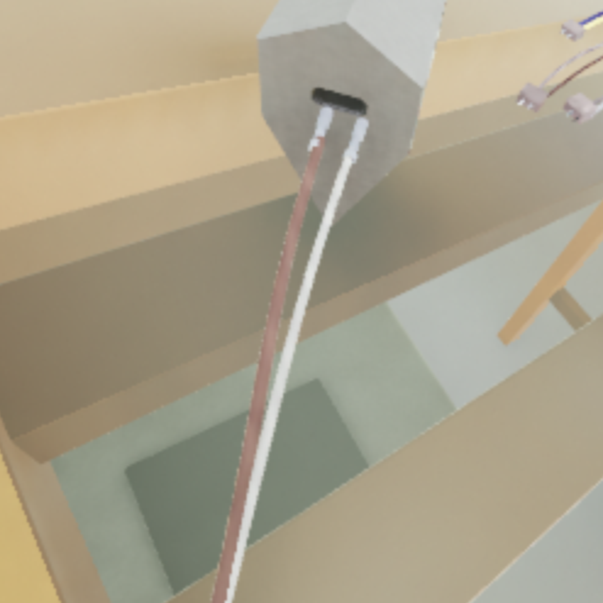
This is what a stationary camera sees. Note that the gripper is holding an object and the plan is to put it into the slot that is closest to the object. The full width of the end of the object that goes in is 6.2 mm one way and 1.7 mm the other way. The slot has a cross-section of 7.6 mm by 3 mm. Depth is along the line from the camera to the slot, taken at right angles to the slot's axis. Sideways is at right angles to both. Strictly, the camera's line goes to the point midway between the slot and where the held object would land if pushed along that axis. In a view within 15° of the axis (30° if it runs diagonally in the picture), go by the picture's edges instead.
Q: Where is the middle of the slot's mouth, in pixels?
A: (339, 102)

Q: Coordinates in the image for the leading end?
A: (345, 114)

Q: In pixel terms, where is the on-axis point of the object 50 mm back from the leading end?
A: (231, 514)

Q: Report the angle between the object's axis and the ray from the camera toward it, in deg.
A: 46 deg

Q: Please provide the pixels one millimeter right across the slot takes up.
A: 7.8

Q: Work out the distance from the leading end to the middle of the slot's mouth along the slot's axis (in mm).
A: 2.8 mm

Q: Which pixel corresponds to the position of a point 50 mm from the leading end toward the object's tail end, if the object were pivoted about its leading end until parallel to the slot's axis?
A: (199, 499)

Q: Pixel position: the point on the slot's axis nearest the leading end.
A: (334, 114)

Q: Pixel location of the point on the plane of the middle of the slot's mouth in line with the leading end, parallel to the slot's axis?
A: (350, 101)

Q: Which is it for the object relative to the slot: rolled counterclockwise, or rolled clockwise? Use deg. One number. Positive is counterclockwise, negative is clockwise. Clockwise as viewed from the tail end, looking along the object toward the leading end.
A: -1

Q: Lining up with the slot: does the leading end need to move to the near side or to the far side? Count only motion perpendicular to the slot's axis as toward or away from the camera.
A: far side

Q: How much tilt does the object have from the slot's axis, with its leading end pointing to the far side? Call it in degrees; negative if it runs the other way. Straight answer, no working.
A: -6

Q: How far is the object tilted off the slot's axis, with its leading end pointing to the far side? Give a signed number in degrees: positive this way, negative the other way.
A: -6

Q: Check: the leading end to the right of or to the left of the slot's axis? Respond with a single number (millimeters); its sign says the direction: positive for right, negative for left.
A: 1.3
